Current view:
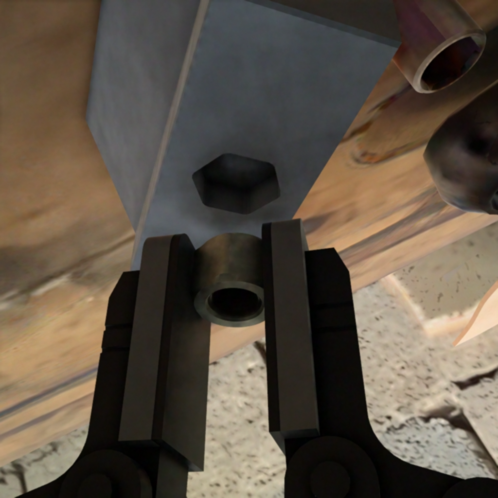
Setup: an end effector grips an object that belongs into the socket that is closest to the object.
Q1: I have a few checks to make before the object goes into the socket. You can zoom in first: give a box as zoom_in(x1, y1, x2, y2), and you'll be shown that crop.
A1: zoom_in(60, 90, 340, 370)
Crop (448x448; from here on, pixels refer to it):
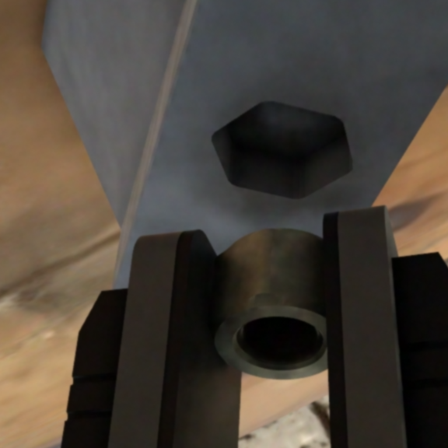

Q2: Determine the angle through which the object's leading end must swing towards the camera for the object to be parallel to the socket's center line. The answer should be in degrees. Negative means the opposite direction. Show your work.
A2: If it were straight, the object would be seen about 55° from end-on
It's seen about 51° from end-on
Its back end leans 55 - 51 = 4° nearer to the camera, so its leading end points further from the camera
Answer: 4

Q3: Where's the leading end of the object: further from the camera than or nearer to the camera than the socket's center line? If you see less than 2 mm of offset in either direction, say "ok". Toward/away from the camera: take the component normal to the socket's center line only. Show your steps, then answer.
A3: Leading end at [283, 268], socket at [283, 153]
Gap along the axis ≈ 11.0 mm
Pushed straight in, it lands at [286, 197]
Its miss has a component of 44.1 px further from the camera
Scale that way ≈ 5.28 px/mm
Offset = 44.1 / 5.28 = 8.4 mm
Answer: further

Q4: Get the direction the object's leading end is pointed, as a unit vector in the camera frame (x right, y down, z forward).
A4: [0.03, -0.76, 0.64]

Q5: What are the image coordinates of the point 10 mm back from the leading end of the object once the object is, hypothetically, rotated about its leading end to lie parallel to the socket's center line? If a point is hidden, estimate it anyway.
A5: [280, 340]

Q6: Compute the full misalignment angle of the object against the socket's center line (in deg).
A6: 5
